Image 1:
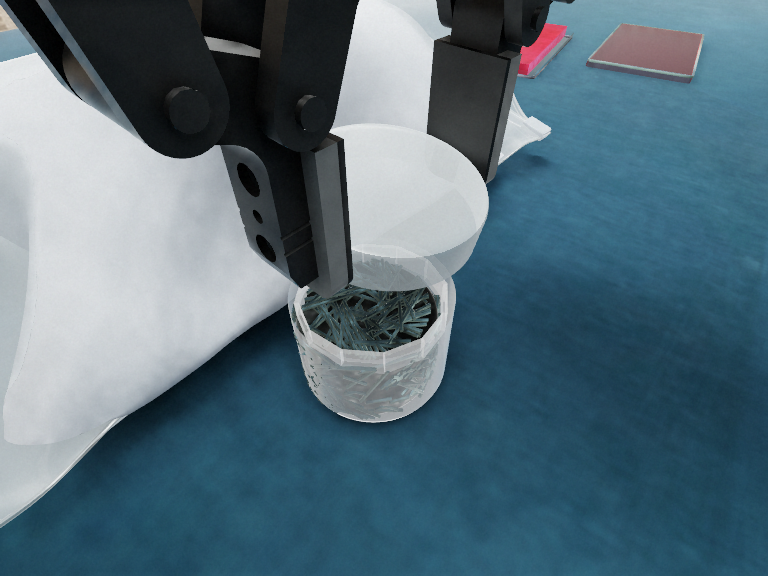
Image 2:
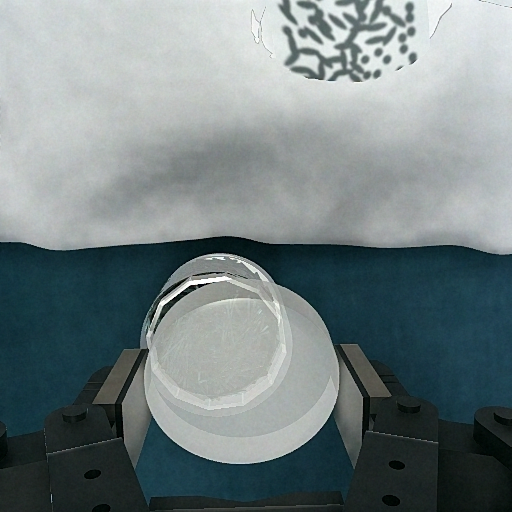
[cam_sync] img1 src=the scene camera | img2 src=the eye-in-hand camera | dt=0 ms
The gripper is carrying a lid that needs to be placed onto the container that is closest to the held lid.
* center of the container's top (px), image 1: x=372, y=293
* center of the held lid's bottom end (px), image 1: x=383, y=215
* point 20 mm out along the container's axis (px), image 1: x=370, y=243
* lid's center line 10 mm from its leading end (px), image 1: x=388, y=187
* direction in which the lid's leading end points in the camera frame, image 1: [-0.13, 0.61, 0.79]
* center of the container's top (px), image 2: x=216, y=344
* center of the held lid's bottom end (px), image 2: x=242, y=362
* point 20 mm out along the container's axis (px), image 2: x=213, y=367
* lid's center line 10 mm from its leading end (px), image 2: x=242, y=382
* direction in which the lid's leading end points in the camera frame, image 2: [-0.04, -0.35, 0.94]
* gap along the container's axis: 23.4 mm
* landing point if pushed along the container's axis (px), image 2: x=241, y=336
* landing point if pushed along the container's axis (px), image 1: x=384, y=274
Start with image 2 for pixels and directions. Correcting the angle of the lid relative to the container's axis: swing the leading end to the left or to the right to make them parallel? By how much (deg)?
right, 1°
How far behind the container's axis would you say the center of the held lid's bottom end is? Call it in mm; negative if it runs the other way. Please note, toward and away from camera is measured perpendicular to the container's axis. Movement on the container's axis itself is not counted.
-3.5
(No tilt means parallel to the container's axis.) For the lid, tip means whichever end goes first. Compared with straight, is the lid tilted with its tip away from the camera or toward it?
It's tilted with its tip toward the camera.
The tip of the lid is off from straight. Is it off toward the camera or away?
toward
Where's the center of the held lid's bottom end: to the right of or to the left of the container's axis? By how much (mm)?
right, 8.3 mm
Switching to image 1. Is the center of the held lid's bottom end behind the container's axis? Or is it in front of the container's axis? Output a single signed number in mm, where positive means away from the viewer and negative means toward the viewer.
8.1
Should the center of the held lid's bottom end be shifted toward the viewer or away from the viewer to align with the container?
toward
